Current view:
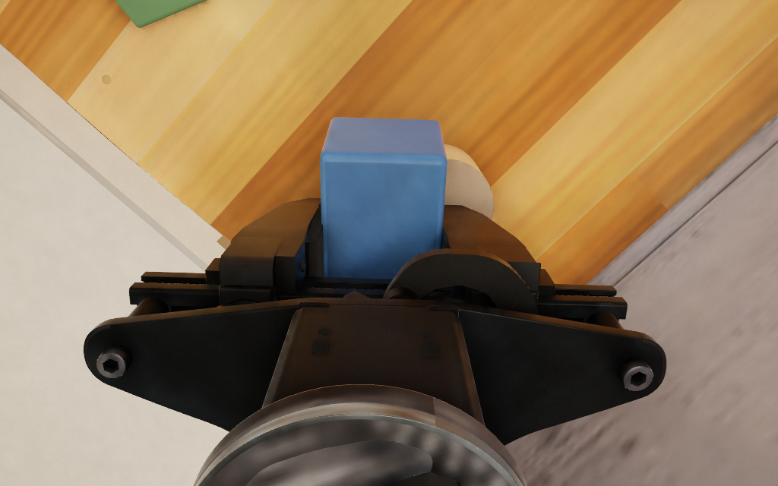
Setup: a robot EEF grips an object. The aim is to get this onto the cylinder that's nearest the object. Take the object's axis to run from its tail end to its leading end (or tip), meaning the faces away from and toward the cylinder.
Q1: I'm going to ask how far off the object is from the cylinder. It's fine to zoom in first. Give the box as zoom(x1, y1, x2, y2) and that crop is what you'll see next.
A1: zoom(220, 60, 550, 390)
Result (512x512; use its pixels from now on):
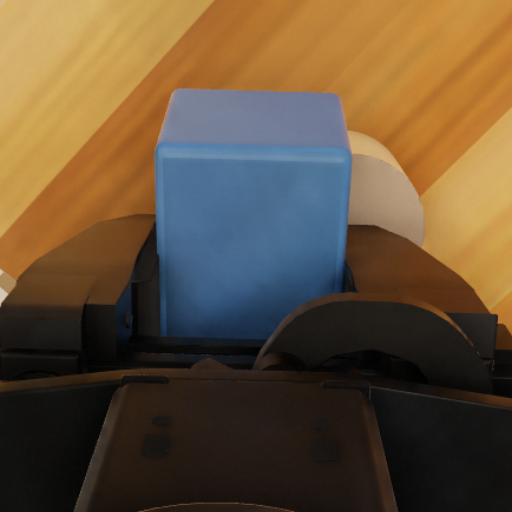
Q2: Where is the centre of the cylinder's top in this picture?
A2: (348, 229)
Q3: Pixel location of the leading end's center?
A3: (252, 250)
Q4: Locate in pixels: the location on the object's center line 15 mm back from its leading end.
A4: (251, 287)
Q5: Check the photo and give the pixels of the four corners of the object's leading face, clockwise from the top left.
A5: (171, 85), (341, 90), (322, 392), (176, 387)
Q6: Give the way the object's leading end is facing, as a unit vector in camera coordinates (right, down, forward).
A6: [0.01, -0.45, 0.89]
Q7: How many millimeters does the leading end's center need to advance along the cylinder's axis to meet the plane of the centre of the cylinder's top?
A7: Hard to tell from nearly end-on: about 0 to 9 mm. A look from the side would help.
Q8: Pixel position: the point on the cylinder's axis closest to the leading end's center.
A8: (351, 237)
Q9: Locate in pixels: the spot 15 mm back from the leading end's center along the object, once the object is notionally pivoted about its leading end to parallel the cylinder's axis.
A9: (250, 273)
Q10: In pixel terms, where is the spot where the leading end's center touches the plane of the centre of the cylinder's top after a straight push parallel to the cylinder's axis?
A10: (253, 242)
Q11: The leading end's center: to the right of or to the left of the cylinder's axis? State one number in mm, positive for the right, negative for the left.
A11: -17.7
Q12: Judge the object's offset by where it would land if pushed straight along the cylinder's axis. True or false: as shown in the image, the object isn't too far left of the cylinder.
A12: False
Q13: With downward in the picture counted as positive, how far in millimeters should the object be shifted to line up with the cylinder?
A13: -2.6 mm
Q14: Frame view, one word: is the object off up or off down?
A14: down
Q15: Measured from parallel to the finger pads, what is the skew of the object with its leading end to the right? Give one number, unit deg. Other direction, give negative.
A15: +0.1
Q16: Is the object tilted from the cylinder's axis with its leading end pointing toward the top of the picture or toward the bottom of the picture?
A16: up
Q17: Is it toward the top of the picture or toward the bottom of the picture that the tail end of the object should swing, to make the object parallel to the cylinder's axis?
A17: up
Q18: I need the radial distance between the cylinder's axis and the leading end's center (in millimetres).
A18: 17.9 mm
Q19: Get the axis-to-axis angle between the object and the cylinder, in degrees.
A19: 9.6 degrees
